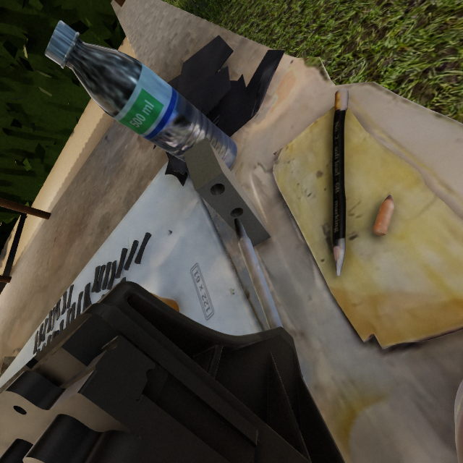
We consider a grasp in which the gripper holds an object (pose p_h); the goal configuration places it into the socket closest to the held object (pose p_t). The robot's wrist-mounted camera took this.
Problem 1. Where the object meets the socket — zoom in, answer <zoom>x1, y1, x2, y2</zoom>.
<zoom>190, 170, 290, 270</zoom>
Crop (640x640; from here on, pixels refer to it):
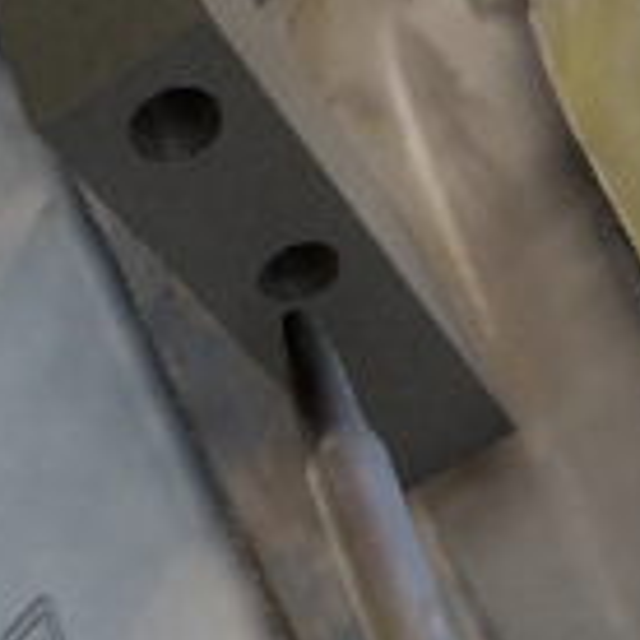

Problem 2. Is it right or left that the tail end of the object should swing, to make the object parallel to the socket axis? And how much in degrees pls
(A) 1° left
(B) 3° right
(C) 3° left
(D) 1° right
B

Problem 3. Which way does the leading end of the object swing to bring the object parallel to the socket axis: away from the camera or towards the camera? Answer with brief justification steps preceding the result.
Leading end at (294, 314)
30 mm back along its center line: (363, 507)
If it were straight, that would be at (372, 494)
The difference has a component of 9.5 px away from the camera
At about 4.48 px/mm, that's 9.5 / 4.48 = 2.1 mm
Its tail end leans asin(2.1 / 30) = 4° that way, so its leading end points towards the camera
So: Away

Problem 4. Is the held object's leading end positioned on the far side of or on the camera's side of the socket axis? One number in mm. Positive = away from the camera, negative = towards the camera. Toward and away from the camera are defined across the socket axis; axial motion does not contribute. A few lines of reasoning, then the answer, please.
Leading end at (294, 314), socket at (299, 273)
Gap along the axis ≈ 4.1 mm
Pushed straight in, it lands at (284, 292)
Its miss has a component of 11.4 px away from the camera
Scale that way ≈ 4.96 px/mm
Offset = 11.4 / 4.96 = 2.3 mm
So: 2.3

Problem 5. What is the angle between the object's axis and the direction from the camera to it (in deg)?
55

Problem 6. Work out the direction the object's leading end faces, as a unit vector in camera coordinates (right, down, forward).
[-0.26, -0.80, 0.54]

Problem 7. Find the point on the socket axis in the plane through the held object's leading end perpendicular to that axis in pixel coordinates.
(309, 295)
